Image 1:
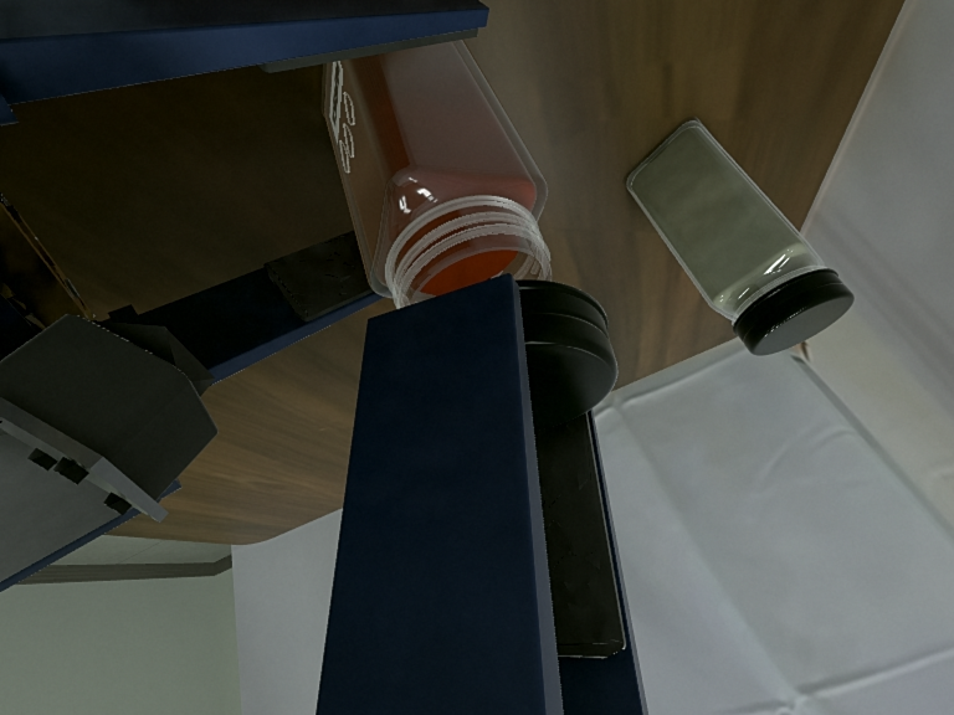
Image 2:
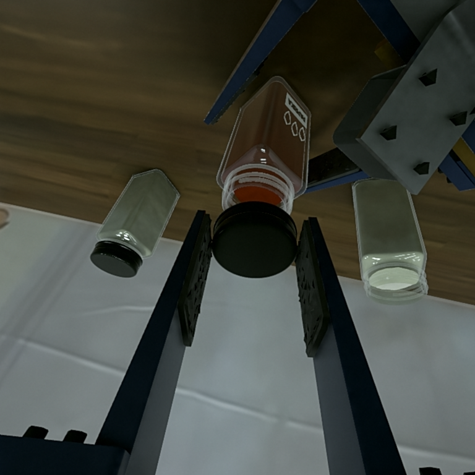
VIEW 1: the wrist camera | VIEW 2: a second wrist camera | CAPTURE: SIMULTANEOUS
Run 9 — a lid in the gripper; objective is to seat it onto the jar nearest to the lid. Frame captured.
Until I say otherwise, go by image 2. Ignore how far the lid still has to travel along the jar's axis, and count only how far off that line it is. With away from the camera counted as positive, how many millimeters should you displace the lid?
-2.3 mm
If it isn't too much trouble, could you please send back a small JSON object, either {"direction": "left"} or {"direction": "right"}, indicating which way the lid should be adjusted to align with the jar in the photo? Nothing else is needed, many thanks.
{"direction": "left"}
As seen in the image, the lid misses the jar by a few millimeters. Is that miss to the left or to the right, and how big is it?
To the right, 2.3 mm
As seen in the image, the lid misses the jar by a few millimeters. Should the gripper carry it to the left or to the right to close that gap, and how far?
To the left, 2.3 mm
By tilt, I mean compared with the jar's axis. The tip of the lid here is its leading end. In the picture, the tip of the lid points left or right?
left
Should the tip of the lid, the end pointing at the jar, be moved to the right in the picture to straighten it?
Yes
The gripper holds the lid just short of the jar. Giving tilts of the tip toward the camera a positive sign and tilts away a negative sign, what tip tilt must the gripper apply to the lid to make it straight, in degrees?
+10.5°
